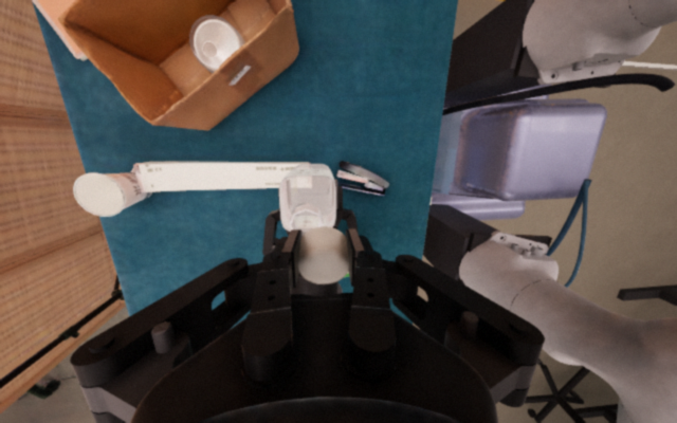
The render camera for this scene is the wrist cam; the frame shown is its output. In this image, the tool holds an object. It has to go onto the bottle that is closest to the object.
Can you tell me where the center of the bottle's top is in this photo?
(306, 225)
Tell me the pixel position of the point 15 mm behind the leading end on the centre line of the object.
(323, 261)
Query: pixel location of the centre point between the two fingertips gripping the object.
(323, 246)
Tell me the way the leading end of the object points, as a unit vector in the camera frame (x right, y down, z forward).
[-0.05, -0.58, 0.82]
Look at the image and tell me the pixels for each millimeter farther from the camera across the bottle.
1.2
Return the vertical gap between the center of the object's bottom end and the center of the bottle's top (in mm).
27
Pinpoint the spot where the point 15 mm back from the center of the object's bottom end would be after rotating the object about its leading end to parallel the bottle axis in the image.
(324, 255)
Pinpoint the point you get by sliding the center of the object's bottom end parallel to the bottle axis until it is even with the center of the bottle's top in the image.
(323, 230)
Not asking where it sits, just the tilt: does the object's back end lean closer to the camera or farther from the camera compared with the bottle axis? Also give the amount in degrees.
18° farther
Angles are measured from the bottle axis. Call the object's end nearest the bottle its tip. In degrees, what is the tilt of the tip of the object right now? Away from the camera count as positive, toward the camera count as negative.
-18°
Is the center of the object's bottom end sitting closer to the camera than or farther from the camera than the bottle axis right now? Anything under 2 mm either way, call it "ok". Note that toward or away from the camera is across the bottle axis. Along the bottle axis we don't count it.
Farther
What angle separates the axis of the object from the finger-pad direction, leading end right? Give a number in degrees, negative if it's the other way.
0
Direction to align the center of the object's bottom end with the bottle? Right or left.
Left
